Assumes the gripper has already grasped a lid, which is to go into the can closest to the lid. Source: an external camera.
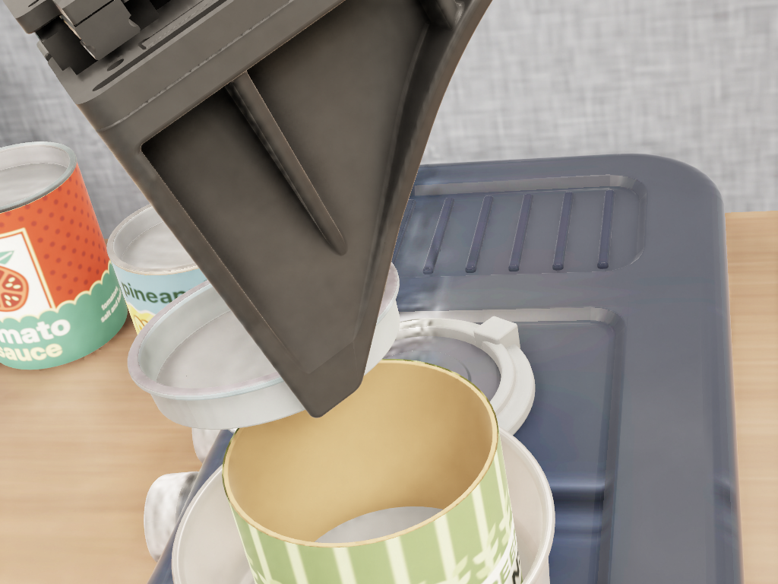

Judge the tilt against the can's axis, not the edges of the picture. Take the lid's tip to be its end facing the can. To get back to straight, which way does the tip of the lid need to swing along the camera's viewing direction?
Away from the camera
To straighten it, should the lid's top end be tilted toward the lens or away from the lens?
Toward the lens, 8 degrees.
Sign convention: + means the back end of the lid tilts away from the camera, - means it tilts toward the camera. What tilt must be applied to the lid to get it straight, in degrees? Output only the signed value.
-8
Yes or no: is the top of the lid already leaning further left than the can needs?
yes
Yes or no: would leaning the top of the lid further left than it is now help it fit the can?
no
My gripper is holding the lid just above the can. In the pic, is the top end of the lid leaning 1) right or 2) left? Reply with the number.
2
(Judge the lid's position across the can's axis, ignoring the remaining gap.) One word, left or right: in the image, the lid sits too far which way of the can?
left
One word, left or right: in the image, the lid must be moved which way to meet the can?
right
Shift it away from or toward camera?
Toward
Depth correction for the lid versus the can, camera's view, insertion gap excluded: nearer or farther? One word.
nearer
